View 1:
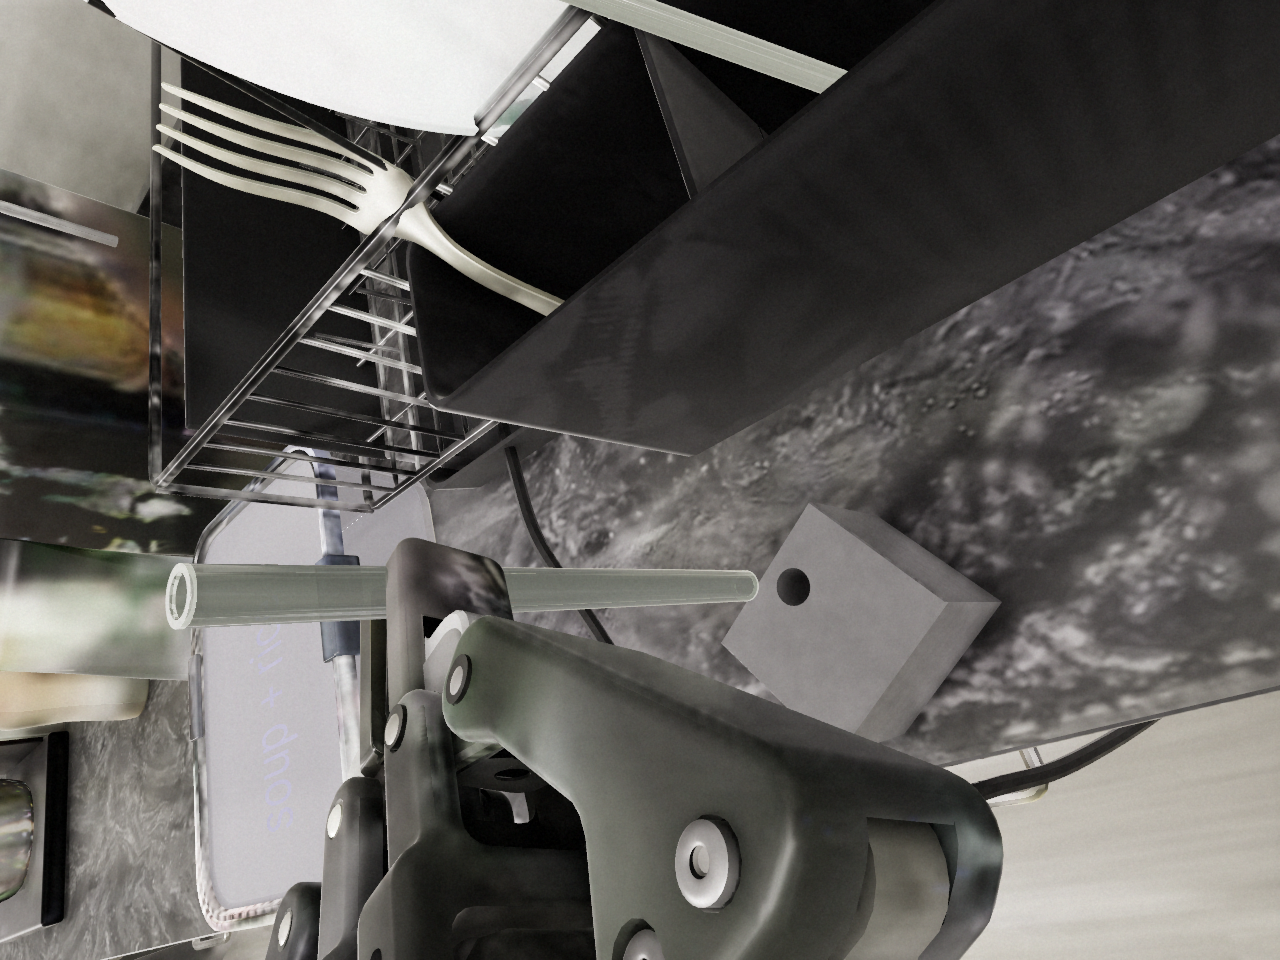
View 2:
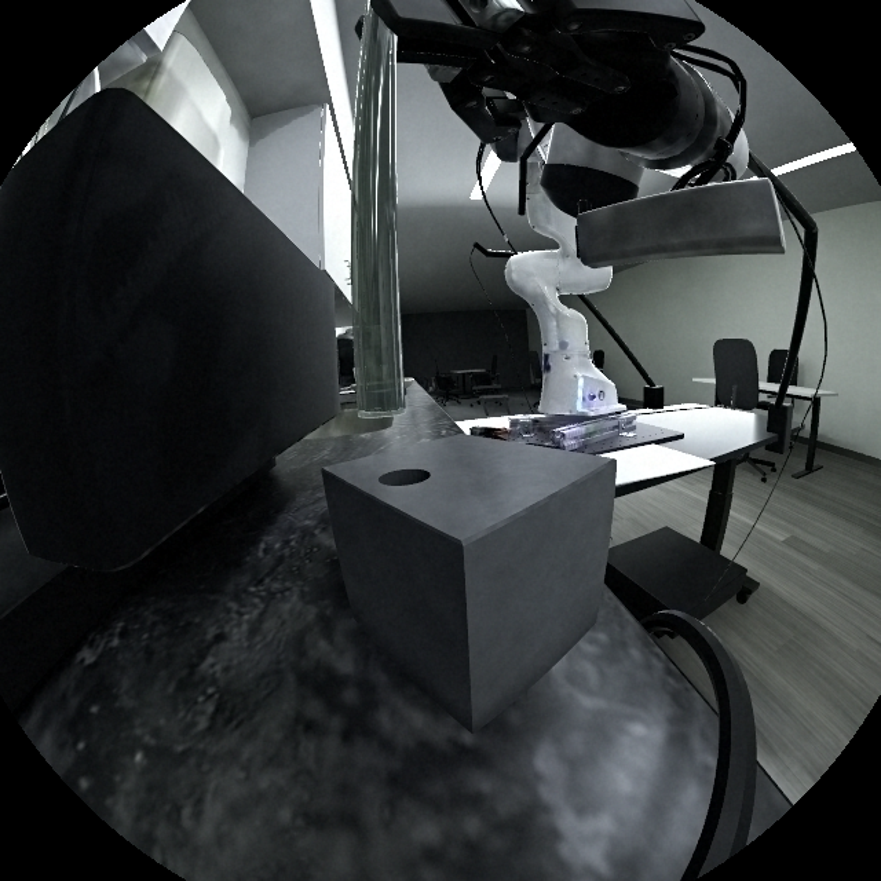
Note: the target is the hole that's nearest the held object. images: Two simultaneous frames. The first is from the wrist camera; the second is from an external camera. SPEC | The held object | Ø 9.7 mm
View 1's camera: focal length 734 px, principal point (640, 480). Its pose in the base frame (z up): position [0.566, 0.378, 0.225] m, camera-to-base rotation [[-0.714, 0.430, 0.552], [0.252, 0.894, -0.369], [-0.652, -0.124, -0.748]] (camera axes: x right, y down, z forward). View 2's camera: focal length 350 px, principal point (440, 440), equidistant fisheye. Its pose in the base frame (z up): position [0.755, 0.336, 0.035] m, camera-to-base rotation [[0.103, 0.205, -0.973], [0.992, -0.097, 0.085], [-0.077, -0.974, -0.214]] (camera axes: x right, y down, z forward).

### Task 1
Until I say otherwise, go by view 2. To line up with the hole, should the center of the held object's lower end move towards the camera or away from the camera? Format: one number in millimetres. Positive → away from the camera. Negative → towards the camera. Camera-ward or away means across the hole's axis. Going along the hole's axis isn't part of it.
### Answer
7

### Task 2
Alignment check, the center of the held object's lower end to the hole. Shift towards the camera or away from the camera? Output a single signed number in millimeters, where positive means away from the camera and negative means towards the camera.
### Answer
7

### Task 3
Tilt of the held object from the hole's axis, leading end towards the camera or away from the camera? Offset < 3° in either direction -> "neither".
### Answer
neither

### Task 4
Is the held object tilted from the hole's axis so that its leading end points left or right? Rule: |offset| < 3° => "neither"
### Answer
neither

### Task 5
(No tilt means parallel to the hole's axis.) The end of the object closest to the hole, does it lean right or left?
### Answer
It leans left.

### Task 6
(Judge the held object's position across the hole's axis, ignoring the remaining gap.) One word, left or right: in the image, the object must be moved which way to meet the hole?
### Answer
right
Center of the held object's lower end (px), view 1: (745, 585)
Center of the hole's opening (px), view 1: (793, 586)
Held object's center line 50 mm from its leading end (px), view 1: (645, 587)
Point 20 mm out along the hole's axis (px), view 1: (760, 585)
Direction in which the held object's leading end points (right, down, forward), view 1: [0.64, 0.10, 0.76]
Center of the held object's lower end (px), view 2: (382, 414)
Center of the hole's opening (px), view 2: (404, 476)
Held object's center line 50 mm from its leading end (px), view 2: (374, 184)
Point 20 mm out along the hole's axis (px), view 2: (395, 390)
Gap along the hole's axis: 16 mm
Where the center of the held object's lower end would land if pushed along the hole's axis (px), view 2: (390, 489)
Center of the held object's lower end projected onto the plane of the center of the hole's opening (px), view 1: (771, 586)

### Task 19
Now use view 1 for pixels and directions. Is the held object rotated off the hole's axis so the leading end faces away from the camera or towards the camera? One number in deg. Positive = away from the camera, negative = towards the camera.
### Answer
1.2
